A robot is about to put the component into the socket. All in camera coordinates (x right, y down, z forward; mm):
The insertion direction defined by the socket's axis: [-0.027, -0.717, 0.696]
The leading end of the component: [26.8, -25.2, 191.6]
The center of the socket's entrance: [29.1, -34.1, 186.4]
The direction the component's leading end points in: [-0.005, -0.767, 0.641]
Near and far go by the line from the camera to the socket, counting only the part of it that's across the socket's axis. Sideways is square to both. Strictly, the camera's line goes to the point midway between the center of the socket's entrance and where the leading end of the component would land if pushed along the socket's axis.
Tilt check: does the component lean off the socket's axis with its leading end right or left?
Right
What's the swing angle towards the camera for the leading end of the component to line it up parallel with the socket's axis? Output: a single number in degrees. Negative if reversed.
-4
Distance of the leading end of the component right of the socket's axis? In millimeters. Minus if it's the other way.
-4.9
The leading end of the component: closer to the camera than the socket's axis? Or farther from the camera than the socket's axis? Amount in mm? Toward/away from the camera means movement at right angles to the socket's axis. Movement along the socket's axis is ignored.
Farther, 8.9 mm
